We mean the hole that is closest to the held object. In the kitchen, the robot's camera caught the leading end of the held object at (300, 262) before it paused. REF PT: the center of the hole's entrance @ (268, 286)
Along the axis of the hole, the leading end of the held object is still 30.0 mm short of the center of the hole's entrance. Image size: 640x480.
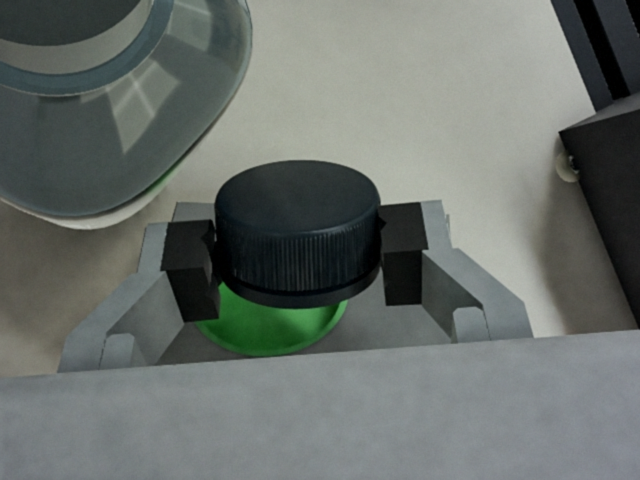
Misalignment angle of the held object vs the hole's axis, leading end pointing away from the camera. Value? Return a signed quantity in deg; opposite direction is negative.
-18.7
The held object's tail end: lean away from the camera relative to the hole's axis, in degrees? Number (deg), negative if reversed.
18.7
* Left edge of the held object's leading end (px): (219, 267)
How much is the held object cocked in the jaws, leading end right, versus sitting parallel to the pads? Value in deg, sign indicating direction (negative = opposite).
-4.2
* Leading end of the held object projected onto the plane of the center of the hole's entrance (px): (303, 332)
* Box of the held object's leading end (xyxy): [219, 223, 380, 309]
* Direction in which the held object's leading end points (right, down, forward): [0.02, 0.86, 0.50]
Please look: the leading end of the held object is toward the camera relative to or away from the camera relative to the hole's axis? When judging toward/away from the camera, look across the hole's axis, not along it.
Toward
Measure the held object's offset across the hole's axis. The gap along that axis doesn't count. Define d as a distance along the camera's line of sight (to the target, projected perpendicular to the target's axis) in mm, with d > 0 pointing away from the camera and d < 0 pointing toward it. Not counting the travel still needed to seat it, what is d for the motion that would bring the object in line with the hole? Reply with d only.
16
